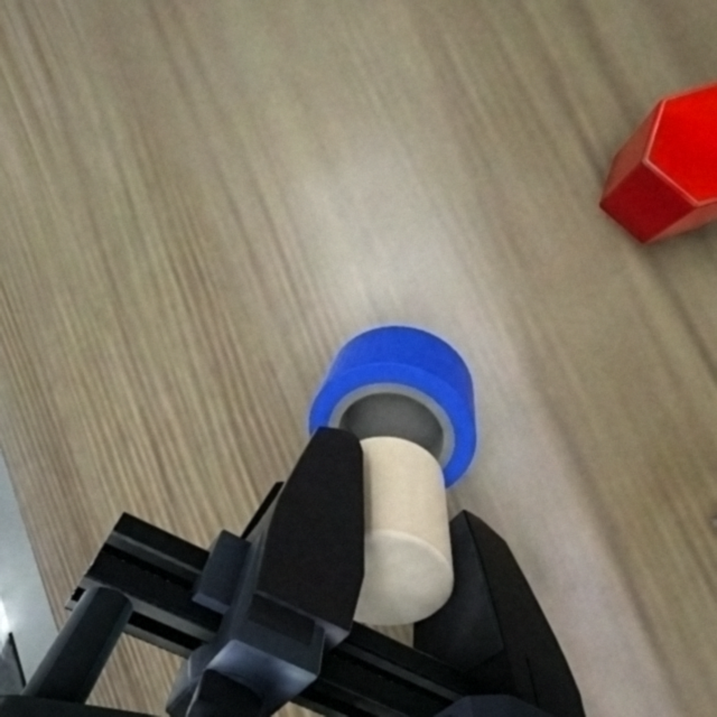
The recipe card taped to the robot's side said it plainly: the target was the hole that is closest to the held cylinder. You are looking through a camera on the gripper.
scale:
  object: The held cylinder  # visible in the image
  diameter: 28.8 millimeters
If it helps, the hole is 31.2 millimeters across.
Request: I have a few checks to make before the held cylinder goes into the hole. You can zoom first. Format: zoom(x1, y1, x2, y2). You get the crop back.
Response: zoom(230, 360, 560, 690)
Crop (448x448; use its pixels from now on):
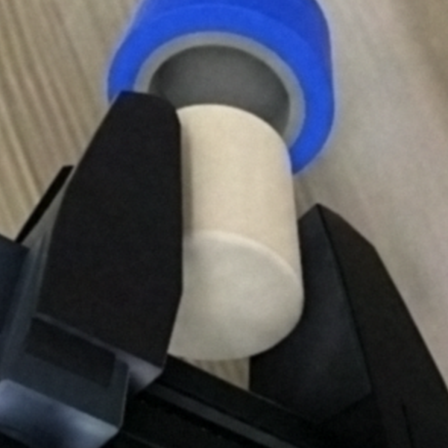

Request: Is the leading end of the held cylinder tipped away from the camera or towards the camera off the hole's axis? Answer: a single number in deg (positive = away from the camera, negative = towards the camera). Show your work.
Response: If it were straight, the held cylinder would be seen about 41° from end-on
It's seen about 43° from end-on
Its tail end leans 43 - 41 = 2° away from the camera, so its leading end points towards the camera
Final answer: -2

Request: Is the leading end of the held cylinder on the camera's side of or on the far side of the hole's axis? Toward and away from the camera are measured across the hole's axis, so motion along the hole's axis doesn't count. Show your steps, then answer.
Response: Leading end at (211, 164), hole at (217, 106)
Gap along the axis ≈ 22.8 mm
Pushed straight in, it lands at (224, 93)
Its miss has a component of 14.3 px towards the camera
Scale that way ≈ 3.77 px/mm
Offset = 14.3 / 3.77 = 3.8 mm
Final answer: camera's side

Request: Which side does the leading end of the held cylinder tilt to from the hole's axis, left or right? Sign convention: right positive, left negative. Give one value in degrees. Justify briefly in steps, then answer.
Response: Leading end at (211, 164)
20 mm back along its center line: (207, 251)
If it were straight, that would be at (196, 247)
The difference has a component of 11.8 px right
At about 6.31 px/mm, that's 11.8 / 6.31 = 1.9 mm
Its tail end leans asin(1.9 / 20) = 5° that way, so its leading end points left
Final answer: -5

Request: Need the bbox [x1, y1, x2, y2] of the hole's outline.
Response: [147, 45, 289, 162]

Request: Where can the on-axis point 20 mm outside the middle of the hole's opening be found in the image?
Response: (205, 168)

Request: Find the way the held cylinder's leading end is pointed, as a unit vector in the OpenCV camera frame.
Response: [0.08, -0.48, 0.87]

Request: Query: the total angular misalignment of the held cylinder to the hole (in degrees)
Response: 5
